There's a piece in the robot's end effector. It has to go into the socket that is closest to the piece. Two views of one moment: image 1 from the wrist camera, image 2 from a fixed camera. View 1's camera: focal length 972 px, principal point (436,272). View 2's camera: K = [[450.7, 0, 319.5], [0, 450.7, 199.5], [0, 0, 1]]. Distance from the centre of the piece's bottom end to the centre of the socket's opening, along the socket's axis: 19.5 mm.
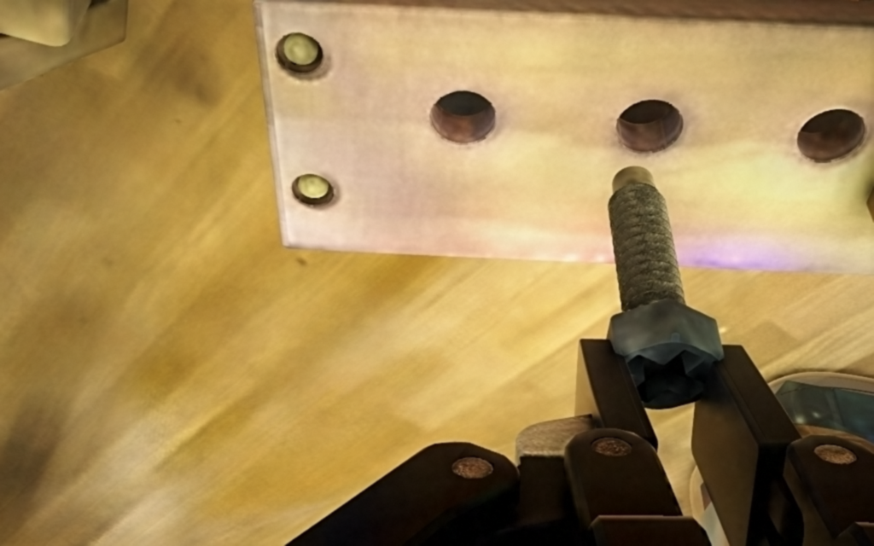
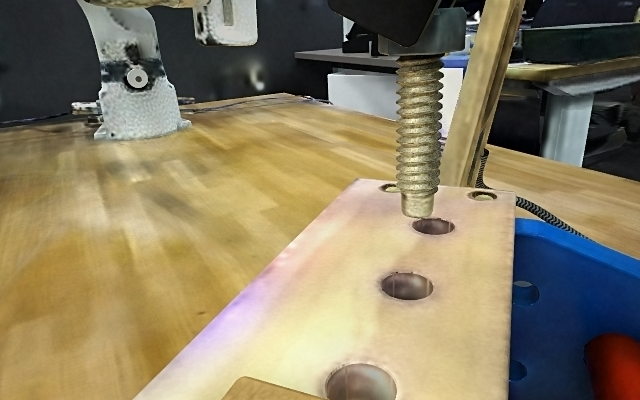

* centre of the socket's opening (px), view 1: (648,127)
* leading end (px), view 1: (632,180)
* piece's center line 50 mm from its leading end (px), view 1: (663,373)
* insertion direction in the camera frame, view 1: [0.04, -0.72, 0.70]
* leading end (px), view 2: (417,212)
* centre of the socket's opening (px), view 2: (407,284)
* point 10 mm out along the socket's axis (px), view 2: (407,252)
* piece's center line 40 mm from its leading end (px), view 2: (419,59)
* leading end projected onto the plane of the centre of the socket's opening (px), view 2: (415,275)
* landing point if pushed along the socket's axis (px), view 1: (623,122)

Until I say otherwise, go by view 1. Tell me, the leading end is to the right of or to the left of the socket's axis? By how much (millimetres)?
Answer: left, 5.1 mm

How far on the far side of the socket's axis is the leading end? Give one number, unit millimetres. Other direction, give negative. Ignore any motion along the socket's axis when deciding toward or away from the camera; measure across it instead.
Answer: -2.7

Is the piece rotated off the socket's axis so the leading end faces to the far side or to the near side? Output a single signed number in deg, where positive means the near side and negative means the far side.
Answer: 1

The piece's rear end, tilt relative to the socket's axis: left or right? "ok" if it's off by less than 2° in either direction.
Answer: ok
